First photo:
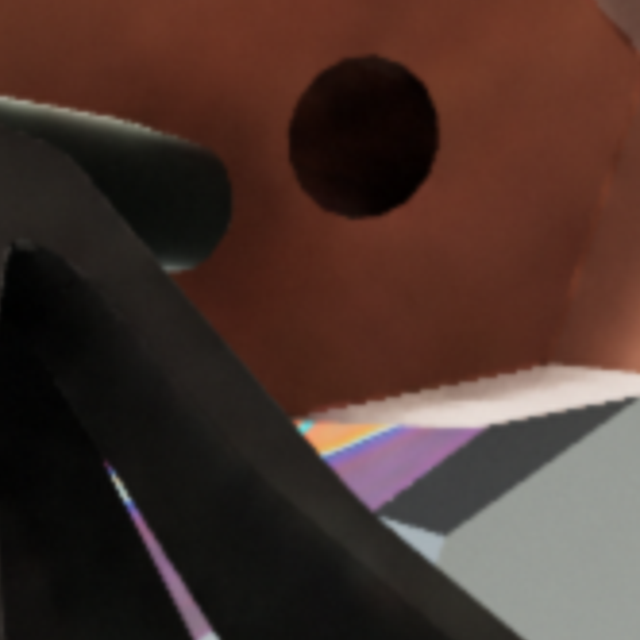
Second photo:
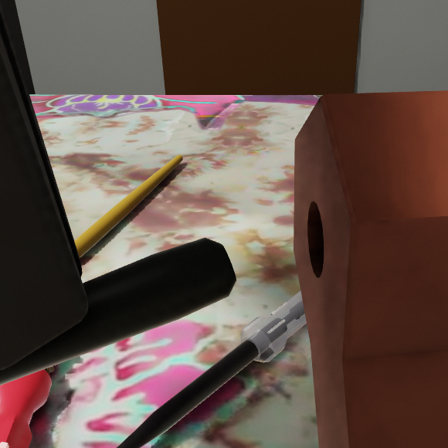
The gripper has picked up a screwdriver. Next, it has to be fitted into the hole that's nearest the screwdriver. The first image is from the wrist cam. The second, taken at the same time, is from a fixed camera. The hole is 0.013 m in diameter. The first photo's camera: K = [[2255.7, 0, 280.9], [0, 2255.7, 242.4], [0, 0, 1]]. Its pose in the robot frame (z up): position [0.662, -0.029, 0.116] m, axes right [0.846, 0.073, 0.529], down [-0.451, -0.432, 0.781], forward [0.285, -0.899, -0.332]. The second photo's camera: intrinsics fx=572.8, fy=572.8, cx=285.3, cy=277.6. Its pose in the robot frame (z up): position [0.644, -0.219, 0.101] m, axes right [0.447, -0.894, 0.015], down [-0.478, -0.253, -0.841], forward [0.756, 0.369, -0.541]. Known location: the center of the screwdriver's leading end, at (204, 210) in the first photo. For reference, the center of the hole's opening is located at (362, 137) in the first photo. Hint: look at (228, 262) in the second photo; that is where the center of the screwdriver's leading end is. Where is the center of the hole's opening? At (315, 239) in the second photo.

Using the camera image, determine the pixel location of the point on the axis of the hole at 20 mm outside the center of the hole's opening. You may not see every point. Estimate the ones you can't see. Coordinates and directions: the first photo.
(248, 101)
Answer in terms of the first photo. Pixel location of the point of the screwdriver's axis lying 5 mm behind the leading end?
(156, 201)
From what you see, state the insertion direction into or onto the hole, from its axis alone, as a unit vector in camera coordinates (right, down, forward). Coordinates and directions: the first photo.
[0.44, 0.08, 0.89]
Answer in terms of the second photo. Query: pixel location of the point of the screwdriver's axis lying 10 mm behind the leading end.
(165, 287)
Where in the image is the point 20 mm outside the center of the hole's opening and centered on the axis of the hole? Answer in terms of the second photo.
(196, 247)
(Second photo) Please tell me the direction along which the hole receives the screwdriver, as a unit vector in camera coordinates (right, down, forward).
[0.99, -0.08, 0.15]
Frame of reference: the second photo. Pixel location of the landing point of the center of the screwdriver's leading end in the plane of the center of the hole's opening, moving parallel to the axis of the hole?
(327, 255)
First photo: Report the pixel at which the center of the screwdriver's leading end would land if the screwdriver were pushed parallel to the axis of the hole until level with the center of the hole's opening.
(294, 229)
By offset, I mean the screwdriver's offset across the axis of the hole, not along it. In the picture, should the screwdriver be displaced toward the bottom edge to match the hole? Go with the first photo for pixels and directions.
No
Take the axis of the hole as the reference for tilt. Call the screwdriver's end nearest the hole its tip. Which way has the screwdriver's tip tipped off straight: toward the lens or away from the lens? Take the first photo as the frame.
Toward the lens, by 17°.
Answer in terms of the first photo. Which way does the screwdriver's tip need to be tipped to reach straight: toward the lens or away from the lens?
Away from the lens, by 17°.
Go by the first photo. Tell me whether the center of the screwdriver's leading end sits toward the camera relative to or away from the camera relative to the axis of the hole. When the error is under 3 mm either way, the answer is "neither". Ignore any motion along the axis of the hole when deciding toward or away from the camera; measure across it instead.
Away
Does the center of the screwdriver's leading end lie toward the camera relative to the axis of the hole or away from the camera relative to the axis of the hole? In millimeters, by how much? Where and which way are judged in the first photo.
4 mm away
